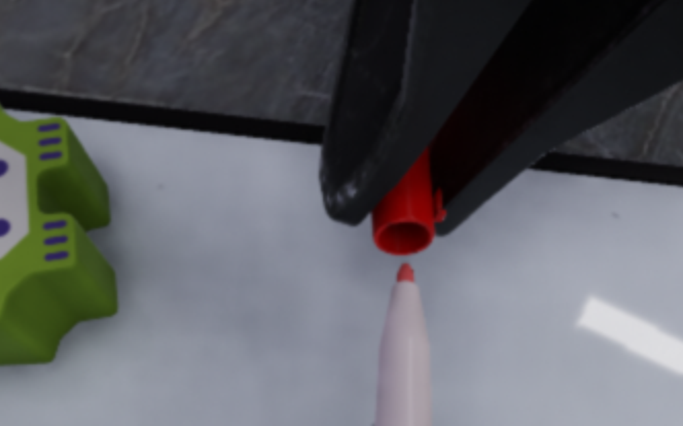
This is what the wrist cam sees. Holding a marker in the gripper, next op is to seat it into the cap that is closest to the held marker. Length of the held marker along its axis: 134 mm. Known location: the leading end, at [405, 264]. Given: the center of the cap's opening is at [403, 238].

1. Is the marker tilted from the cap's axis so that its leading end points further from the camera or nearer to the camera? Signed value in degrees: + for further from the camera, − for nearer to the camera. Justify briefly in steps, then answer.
Leading end at [405, 264]
20 mm back along its center line: [404, 378]
If it were straight, that would be at [414, 378]
The difference has a component of 0.5 px nearer to the camera
At about 2.4 px/mm, that's 0.5 / 2.4 = 0.2 mm
Its tail end leans asin(0.2 / 20) = 1° that way, so its leading end points further from the camera
Final answer: 1
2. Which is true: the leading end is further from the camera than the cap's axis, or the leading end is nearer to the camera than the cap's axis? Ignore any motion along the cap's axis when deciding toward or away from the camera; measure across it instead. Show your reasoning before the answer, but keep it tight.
Leading end at [405, 264], cap at [403, 238]
Gap along the axis ≈ 6.4 mm
Pushed straight in, it lands at [403, 230]
Its miss has a component of 8.1 px nearer to the camera
Scale that way ≈ 3.61 px/mm
Offset = 8.1 / 3.61 = 2.2 mm
Final answer: nearer
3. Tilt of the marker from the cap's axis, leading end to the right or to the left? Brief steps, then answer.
Leading end at [405, 264]
20 mm back along its center line: [404, 378]
If it were straight, that would be at [414, 378]
The difference has a component of 10.2 px to the left
At about 6.42 px/mm, that's 10.2 / 6.42 = 1.6 mm
Its tail end leans asin(1.6 / 20) = 5° that way, so its leading end points to the right
Final answer: right
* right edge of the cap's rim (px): [429, 235]
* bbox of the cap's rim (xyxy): [377, 221, 429, 253]
